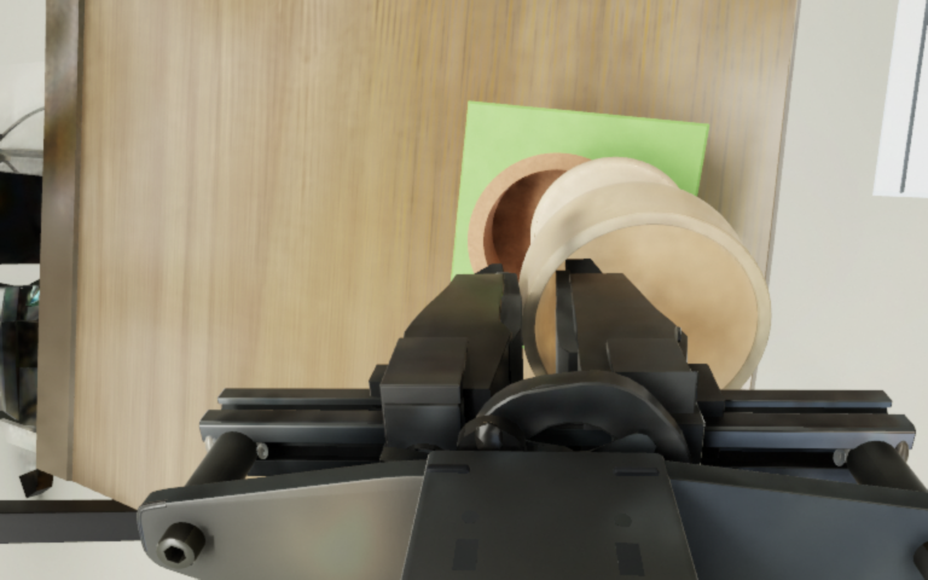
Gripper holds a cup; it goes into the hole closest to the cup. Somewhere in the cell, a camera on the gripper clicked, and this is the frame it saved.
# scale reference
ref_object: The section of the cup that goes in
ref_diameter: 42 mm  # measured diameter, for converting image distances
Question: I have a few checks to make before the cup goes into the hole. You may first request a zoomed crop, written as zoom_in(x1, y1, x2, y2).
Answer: zoom_in(380, 20, 820, 460)
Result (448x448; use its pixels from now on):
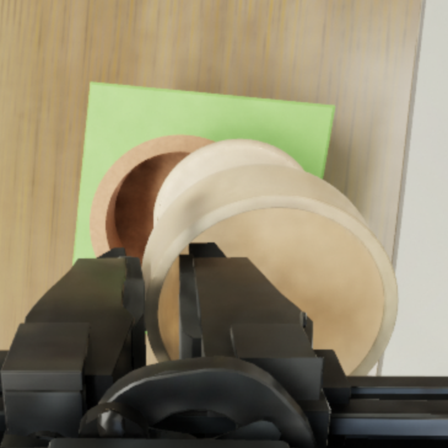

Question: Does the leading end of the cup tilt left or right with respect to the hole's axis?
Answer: left

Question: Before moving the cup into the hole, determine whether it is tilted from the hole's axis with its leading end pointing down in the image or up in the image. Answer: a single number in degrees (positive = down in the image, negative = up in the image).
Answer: -12

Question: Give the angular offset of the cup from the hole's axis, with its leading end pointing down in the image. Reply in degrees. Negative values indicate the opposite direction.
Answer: -12

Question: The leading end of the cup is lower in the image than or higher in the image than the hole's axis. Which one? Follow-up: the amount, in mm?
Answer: higher, 5 mm
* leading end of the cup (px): (233, 218)
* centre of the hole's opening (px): (177, 225)
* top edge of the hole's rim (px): (179, 151)
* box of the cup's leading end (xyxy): [153, 138, 316, 291]
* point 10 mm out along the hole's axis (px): (177, 230)
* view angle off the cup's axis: 20°
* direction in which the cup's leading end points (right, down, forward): [0.08, -0.40, 0.91]

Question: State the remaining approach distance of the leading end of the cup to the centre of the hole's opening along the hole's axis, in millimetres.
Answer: Hard to tell from nearly end-on: probably 3 to 25 mm. A side view would settle it.
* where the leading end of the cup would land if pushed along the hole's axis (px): (228, 209)
